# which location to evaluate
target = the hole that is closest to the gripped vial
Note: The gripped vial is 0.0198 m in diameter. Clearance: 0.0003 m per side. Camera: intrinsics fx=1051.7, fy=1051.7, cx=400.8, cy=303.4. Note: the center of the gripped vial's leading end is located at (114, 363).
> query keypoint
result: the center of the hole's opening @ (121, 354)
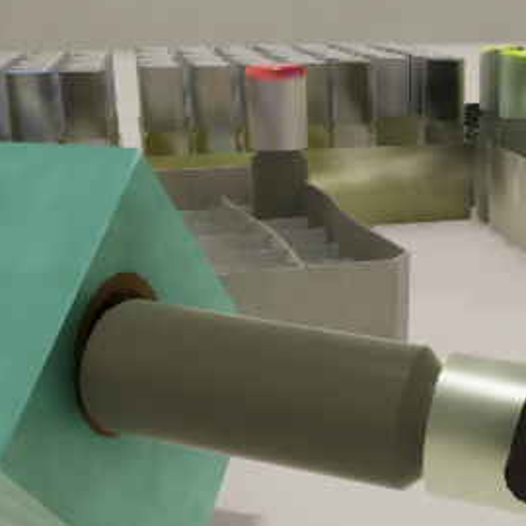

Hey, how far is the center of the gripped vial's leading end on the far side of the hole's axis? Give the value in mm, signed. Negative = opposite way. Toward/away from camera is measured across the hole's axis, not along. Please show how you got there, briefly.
Leading end at (114, 363), hole at (121, 354)
Gap along the axis ≈ 2.2 mm
Pushed straight in, it lands at (101, 361)
Its miss has a component of 18.9 px closer to the camera
Scale that way ≈ 3.61 px/mm
Offset = 18.9 / 3.61 = 5.2 mm
So: -5.2

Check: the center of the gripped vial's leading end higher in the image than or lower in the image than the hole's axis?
Lower

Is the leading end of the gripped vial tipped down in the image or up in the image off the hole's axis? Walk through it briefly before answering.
Leading end at (114, 363)
50 mm back along its center line: (438, 422)
If it were straight, that would be at (440, 400)
The difference has a component of 22.6 px down in the image
At about 7.46 px/mm, that's 22.6 / 7.46 = 3.0 mm
Its rear end leans asin(3.0 / 50) = 3° that way, so its leading end points up in the image
So: Up

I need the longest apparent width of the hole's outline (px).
134 px

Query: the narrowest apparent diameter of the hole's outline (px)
72 px

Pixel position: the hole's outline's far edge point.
(155, 358)

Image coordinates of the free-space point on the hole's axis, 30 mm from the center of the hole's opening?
(302, 374)

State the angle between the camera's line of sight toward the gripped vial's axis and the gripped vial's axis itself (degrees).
59°

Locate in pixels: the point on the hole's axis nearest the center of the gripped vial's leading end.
(134, 355)

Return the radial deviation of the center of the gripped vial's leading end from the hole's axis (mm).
5.4 mm
